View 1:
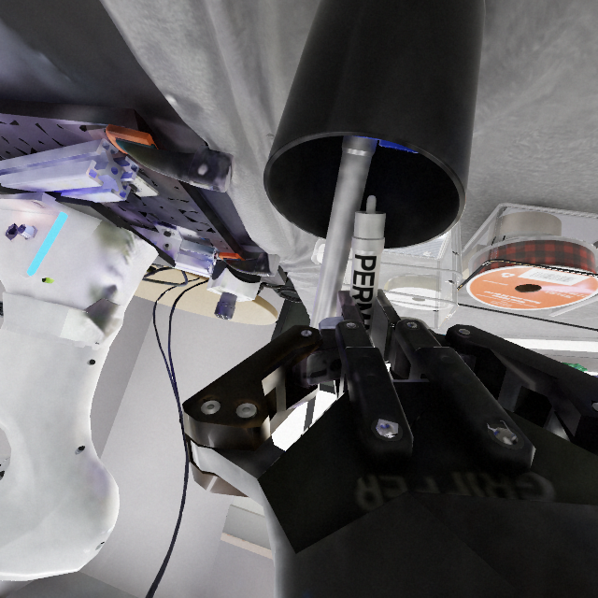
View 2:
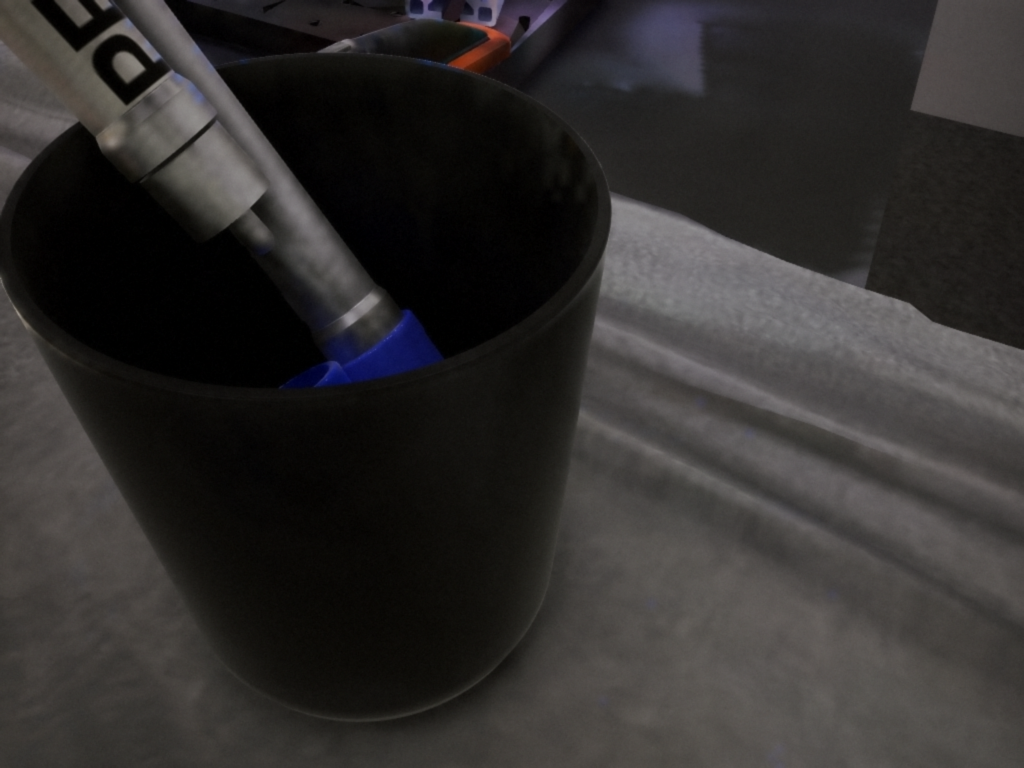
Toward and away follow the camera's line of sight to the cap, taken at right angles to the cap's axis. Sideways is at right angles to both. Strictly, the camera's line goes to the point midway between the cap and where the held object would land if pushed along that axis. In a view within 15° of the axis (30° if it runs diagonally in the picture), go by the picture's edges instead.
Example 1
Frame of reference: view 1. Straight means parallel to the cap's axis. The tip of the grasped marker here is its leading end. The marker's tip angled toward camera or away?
away

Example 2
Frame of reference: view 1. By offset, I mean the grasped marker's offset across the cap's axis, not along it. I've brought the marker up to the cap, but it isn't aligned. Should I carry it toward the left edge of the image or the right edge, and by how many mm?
The right edge, 6 mm

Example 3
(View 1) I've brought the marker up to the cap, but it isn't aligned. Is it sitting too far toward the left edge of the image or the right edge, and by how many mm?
The left edge, 6 mm

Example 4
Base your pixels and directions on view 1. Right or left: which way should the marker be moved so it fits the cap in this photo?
right

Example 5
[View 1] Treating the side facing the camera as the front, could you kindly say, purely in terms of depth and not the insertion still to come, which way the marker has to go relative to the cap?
Toward the back

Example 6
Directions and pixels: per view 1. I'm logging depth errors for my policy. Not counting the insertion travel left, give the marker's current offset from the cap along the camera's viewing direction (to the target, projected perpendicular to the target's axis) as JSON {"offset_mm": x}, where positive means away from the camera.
{"offset_mm": -10}

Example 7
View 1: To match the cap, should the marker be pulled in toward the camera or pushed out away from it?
Pushed out

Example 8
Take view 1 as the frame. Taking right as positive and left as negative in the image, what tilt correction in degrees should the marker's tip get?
11.1°
